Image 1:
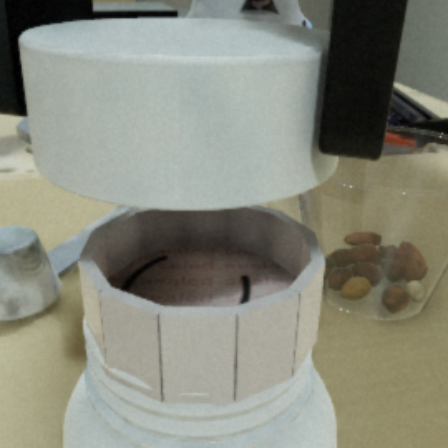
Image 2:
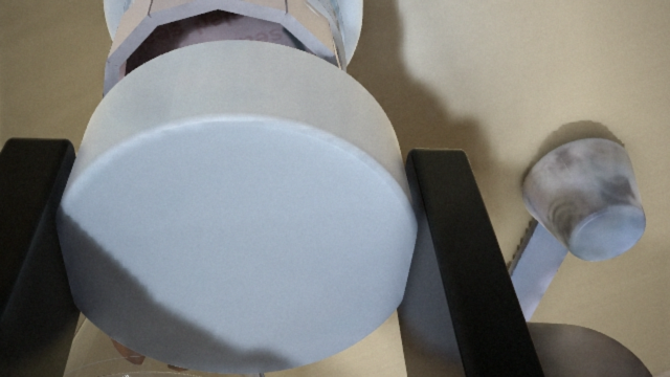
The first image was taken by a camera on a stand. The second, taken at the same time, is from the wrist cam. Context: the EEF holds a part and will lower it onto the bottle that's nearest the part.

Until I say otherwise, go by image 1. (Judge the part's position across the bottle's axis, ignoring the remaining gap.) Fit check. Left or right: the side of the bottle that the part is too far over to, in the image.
Left

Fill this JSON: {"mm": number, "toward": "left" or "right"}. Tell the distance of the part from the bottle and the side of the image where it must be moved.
{"mm": 2.1, "toward": "right"}

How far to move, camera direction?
2.7 mm toward the camera.

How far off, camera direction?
2.7 mm too far from the camera.

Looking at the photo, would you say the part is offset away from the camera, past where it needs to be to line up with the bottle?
Yes
